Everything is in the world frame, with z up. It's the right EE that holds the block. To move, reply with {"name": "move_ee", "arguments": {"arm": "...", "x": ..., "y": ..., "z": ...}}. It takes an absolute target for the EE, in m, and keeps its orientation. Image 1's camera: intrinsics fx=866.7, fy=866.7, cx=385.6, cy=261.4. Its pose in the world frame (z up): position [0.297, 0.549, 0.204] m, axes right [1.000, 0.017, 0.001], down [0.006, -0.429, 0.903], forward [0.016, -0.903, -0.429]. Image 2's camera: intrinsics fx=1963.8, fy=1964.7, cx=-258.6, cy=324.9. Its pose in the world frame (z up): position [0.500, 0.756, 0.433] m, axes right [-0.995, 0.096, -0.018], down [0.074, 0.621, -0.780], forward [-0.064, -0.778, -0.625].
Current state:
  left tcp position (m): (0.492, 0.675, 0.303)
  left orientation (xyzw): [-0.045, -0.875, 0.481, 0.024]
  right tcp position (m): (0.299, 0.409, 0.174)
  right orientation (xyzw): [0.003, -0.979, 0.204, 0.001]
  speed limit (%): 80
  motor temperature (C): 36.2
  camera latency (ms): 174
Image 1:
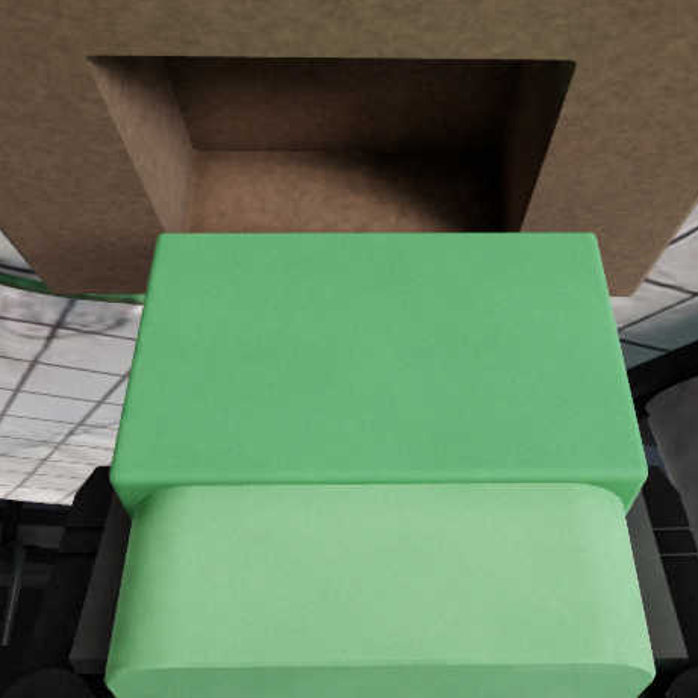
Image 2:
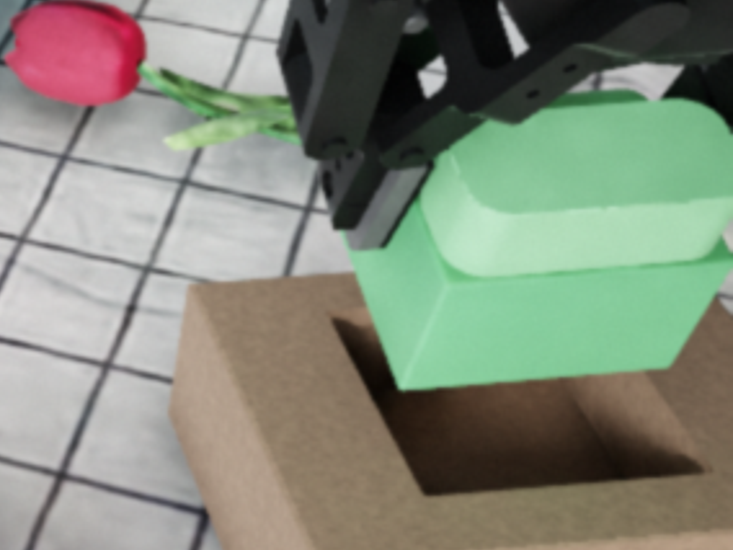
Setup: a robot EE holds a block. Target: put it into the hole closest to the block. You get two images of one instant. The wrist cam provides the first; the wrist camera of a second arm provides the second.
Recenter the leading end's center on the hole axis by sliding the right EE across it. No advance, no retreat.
{"name": "move_ee", "arguments": {"arm": "right", "x": 0.293, "y": 0.420, "z": 0.174}}
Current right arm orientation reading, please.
[0.003, -0.979, 0.204, 0.001]
